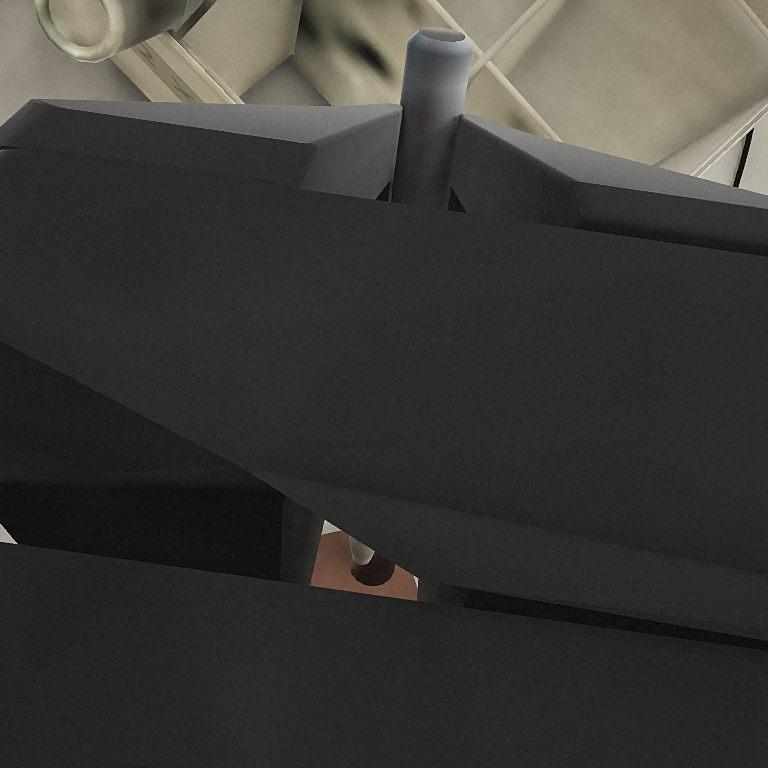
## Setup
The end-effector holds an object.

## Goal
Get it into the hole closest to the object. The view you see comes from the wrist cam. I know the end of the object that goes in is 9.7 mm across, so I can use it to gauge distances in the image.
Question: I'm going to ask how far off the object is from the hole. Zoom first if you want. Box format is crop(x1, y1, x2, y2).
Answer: crop(300, 500, 430, 630)
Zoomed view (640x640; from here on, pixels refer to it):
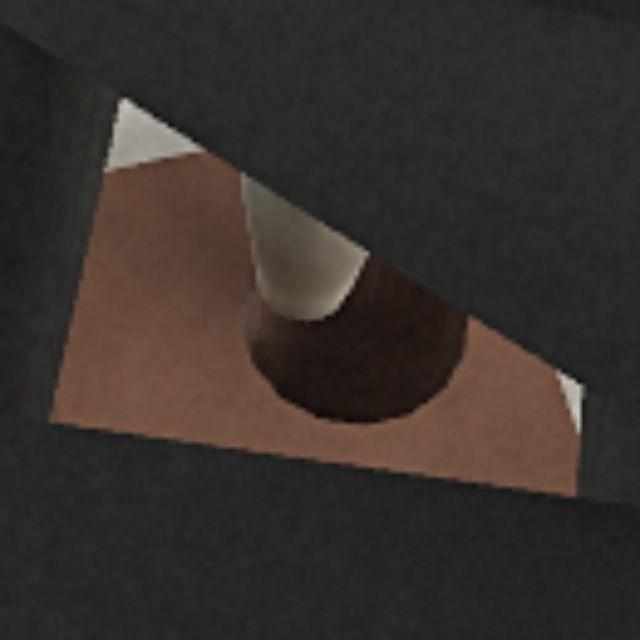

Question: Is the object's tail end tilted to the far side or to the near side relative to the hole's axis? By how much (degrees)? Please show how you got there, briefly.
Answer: If it were straight, the object would be seen about 28° from end-on
It's seen about 34° from end-on
Its tail end leans 34 - 28 = 6° to the far side, so its leading end points to the near side
Final answer: Far side, 6 deg

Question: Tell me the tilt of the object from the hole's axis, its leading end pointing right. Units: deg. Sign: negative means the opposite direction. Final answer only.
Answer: 0
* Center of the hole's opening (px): (355, 318)
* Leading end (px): (303, 281)
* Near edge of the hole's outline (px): (338, 424)
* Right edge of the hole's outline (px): (468, 337)
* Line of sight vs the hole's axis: 28 deg
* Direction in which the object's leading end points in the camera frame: [-0.11, 0.73, 0.67]
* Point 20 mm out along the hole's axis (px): (387, 136)
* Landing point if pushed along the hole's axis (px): (298, 308)
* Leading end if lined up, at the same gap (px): (360, 291)
